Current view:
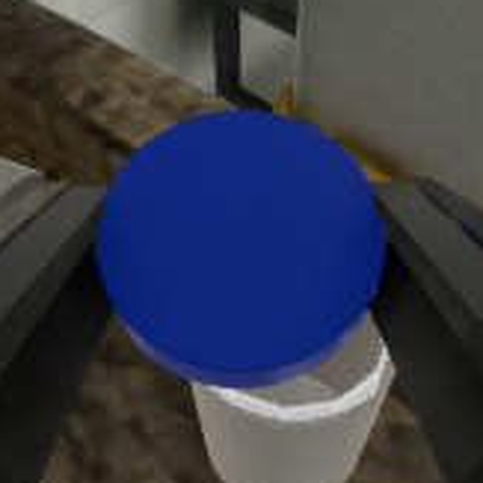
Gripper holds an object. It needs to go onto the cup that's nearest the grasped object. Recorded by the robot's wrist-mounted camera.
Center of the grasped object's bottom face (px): (241, 255)
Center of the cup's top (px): (293, 321)
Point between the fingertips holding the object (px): (240, 236)
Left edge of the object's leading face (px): (106, 252)
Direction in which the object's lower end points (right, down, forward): [-0.03, 0.26, 0.97]
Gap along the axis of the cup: 22.0 mm
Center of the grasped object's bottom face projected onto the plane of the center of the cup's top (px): (242, 326)
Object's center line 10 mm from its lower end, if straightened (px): (240, 216)
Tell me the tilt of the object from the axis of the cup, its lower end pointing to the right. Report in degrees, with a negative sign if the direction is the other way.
-1
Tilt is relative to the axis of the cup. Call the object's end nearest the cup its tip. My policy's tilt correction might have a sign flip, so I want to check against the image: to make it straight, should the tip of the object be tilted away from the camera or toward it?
The tip should be tilted toward the camera.
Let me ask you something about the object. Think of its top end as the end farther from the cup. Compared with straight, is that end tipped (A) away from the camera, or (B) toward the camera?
B
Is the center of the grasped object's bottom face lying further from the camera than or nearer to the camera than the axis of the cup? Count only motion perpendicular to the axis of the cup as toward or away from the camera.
Nearer
